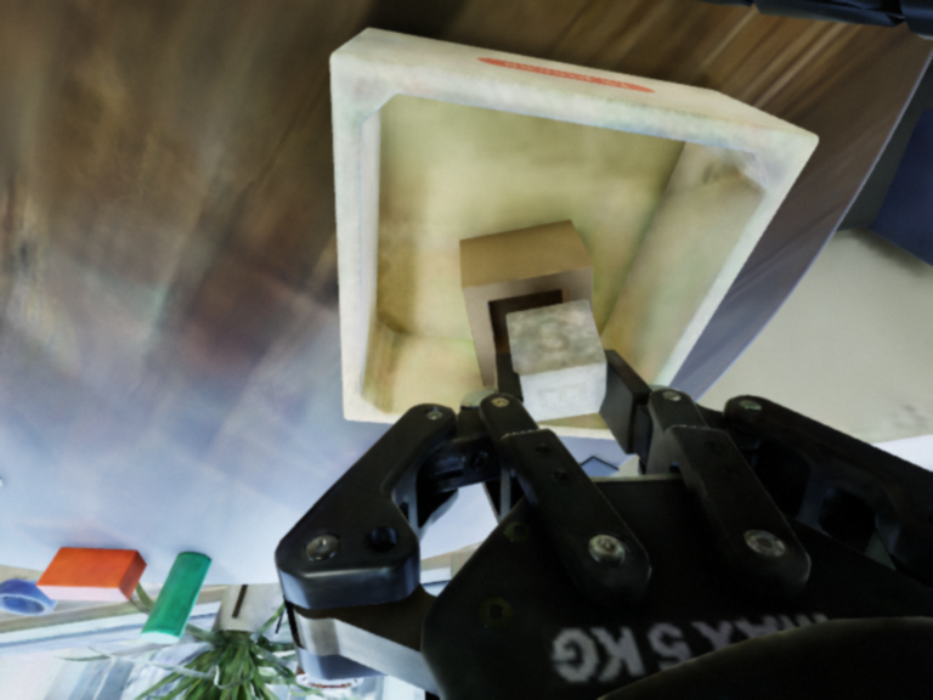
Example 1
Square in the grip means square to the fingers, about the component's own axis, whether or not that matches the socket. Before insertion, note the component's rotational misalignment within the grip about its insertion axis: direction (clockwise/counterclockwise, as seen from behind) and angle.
Counterclockwise, 13°
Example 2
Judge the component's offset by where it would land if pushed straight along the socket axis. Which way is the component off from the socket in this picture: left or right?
right
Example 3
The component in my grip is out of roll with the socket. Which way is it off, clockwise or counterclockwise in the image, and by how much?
Counterclockwise, by 2°.
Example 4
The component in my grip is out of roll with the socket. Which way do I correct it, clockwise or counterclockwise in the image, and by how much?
Clockwise, by 2°.
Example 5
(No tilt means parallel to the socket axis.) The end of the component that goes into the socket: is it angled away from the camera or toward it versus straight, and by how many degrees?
Toward the camera, 8°
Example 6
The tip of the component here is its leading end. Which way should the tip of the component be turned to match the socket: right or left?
Left
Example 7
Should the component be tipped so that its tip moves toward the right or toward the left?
Its tip should move toward the left.
